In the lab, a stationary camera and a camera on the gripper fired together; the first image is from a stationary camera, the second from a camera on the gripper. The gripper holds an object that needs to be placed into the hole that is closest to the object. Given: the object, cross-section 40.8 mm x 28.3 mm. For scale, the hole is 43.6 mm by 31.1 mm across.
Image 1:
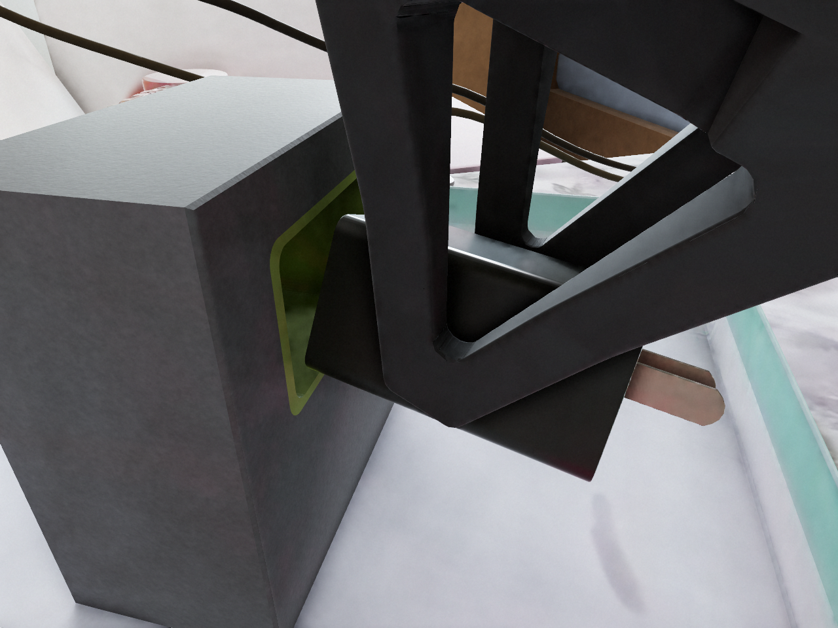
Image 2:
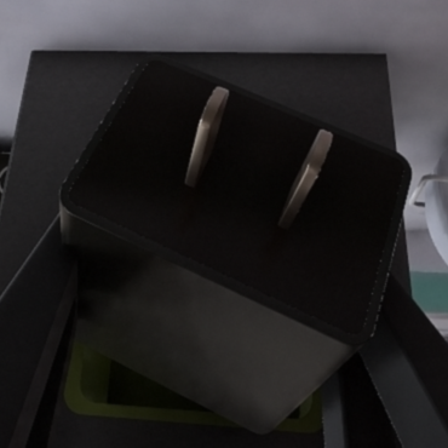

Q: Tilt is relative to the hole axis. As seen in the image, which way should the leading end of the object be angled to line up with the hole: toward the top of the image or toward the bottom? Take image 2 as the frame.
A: top
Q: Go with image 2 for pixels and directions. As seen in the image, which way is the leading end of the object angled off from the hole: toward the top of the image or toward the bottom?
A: bottom
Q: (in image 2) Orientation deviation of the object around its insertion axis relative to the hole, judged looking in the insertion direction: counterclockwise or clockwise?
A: clockwise
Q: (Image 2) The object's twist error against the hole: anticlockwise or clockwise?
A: The twist error is clockwise.
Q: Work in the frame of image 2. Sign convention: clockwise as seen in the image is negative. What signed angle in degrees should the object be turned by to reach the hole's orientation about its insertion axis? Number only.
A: 20
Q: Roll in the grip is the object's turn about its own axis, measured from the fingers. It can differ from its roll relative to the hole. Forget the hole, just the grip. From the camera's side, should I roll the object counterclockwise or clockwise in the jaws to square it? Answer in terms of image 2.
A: counterclockwise
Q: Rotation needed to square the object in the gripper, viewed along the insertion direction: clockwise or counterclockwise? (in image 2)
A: Counterclockwise
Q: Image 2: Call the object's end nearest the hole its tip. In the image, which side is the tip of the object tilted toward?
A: Left
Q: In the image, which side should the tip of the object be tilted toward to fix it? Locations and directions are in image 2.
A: Right
